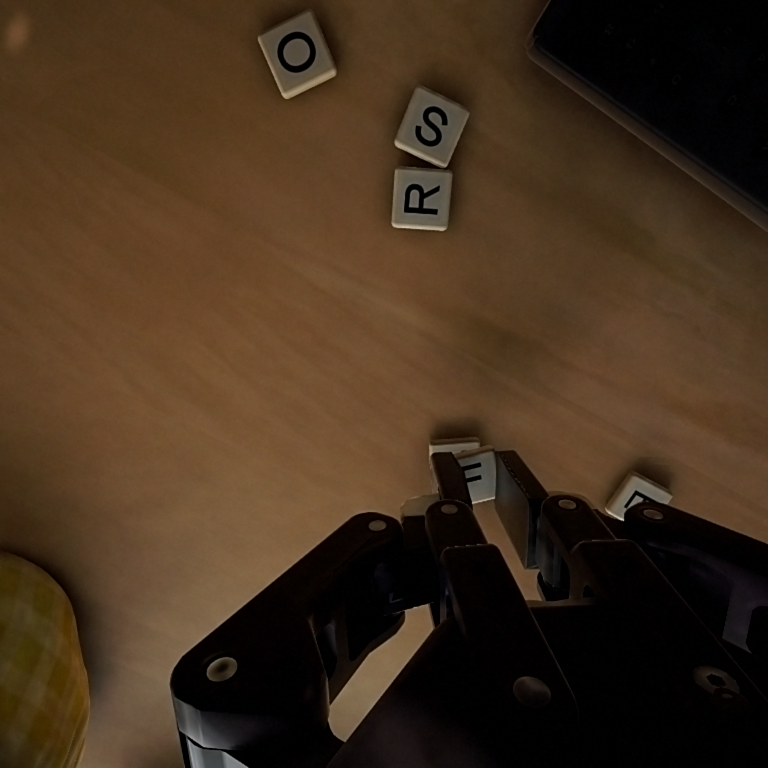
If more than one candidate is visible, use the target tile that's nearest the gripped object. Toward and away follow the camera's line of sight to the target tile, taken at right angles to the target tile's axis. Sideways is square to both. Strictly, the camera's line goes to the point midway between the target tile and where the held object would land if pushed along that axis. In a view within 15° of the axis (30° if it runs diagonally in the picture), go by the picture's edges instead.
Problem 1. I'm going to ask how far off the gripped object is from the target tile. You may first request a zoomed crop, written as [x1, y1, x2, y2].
[400, 410, 540, 550]
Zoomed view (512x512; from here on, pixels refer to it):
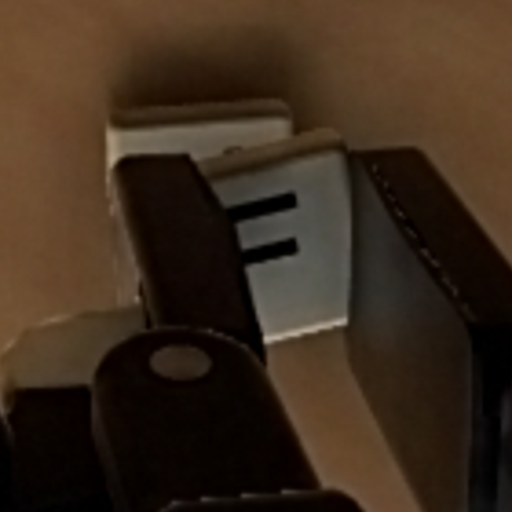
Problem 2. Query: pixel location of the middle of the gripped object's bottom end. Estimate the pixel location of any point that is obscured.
(258, 234)
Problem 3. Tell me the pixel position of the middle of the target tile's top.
(204, 202)
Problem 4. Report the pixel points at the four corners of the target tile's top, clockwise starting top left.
(107, 121), (295, 107), (299, 281), (116, 294)
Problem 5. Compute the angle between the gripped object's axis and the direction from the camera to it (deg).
28.1
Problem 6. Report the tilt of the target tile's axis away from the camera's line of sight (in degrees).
24.8
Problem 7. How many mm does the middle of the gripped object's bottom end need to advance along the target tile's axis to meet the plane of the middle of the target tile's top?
12.1 mm
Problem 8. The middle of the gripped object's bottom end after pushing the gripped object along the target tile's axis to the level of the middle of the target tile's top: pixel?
(235, 185)
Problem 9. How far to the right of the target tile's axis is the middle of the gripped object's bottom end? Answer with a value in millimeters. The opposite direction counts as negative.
+3.6
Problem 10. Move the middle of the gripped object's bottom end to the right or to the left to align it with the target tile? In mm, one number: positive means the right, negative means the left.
-3.6
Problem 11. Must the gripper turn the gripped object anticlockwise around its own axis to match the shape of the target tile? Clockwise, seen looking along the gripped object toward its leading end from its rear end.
No
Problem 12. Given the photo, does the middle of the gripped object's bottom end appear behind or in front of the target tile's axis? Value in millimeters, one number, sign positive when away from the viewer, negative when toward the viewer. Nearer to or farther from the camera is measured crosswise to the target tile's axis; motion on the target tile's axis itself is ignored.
-0.5
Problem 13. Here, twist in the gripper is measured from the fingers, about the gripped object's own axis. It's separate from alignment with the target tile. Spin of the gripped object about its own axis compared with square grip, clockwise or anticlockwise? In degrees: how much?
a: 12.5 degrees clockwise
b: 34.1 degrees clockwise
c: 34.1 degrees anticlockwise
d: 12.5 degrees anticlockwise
d
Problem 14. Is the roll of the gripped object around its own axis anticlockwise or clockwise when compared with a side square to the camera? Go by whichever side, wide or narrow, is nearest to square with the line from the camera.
Clockwise
